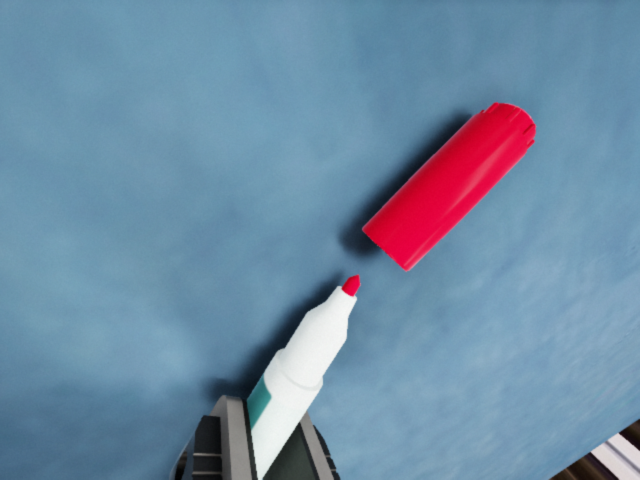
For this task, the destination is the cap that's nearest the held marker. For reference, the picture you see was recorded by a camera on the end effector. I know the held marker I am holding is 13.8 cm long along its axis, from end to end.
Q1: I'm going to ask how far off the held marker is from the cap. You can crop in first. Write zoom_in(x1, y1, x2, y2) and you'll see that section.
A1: zoom_in(270, 160, 440, 330)
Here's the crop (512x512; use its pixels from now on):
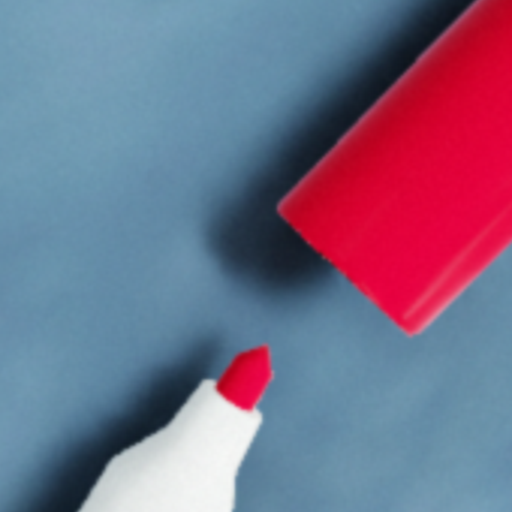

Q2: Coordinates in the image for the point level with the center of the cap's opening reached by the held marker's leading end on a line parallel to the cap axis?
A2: (340, 271)

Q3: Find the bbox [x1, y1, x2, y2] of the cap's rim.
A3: [284, 218, 400, 327]

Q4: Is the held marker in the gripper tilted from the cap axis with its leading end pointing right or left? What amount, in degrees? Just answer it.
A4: 12.1 degrees left

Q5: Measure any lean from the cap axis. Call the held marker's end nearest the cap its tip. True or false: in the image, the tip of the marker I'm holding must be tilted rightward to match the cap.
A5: True

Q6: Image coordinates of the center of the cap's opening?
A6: (341, 272)

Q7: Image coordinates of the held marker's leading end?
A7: (268, 344)

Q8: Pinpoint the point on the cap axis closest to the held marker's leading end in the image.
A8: (265, 348)

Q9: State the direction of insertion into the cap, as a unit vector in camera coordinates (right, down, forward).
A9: [0.68, -0.72, -0.13]

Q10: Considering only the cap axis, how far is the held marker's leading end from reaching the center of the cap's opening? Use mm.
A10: 10.0 mm
